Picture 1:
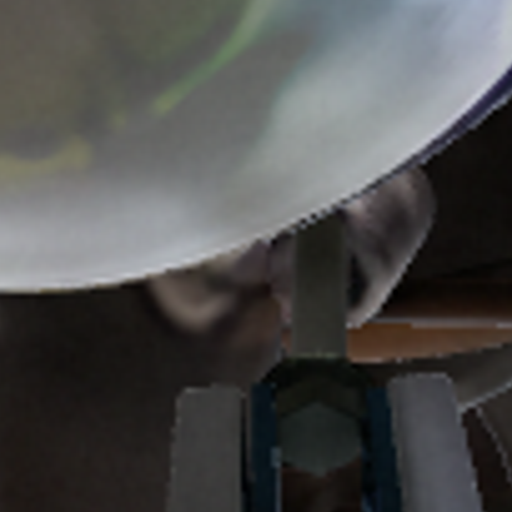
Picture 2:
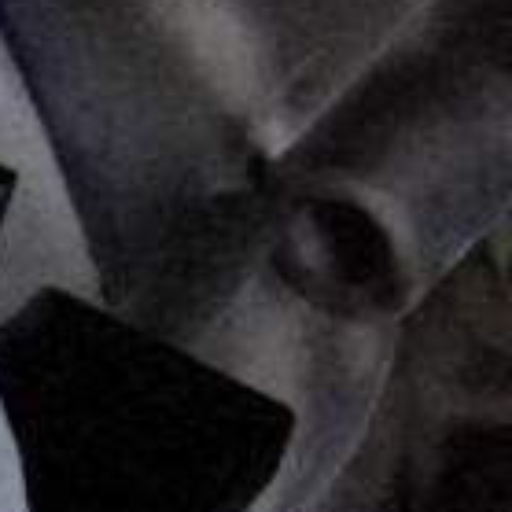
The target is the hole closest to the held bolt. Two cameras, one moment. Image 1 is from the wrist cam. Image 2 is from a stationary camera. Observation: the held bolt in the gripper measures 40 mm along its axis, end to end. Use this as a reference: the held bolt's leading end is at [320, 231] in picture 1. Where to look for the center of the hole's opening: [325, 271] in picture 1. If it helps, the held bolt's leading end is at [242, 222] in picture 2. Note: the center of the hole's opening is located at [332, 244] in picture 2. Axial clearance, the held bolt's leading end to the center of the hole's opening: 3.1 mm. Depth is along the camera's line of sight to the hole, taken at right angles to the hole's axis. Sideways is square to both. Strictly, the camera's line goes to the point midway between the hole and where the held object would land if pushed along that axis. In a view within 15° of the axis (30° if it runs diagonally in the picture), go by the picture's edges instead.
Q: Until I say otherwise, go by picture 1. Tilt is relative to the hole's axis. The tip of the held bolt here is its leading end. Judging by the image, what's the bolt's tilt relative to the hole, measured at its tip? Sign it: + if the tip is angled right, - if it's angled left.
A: -14.1°

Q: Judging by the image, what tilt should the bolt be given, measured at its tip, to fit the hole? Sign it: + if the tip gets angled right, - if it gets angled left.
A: 14.1°

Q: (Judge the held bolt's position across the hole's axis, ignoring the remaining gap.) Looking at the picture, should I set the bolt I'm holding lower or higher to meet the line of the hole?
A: lower

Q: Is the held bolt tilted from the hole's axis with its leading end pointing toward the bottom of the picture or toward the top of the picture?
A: Up
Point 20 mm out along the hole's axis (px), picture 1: [278, 339]
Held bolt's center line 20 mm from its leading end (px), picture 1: [318, 326]
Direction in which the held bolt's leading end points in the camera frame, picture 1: [0.04, -0.41, 0.91]
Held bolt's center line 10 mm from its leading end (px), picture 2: [193, 283]
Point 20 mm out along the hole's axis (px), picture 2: [181, 398]
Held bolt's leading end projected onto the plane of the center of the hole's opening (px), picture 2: [265, 199]
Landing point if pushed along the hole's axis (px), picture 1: [327, 222]

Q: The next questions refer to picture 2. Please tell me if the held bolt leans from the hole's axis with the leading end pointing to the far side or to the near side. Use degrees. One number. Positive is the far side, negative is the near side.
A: 16.2
